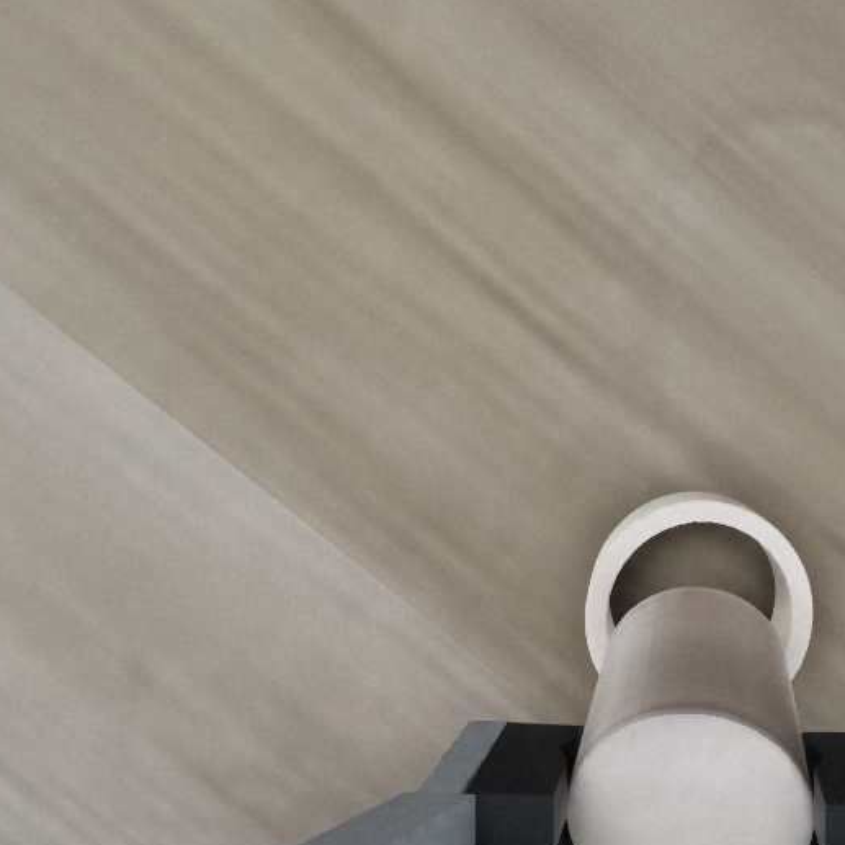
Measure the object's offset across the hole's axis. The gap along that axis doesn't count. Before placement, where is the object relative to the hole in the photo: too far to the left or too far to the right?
It's too far to the left.

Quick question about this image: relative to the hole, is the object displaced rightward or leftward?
It's displaced leftward.

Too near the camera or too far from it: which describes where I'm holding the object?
Too far from it.

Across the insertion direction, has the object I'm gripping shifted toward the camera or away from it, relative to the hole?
It has shifted away from the camera.

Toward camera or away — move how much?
4.7 mm toward the camera.

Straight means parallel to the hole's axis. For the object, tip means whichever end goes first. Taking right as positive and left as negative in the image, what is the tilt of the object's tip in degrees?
11°

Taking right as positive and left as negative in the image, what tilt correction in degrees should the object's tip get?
-11°

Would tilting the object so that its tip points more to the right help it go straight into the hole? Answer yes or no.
no

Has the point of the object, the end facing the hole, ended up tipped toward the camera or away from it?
Toward the camera

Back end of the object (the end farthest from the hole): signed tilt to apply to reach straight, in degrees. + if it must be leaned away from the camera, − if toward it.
-11°
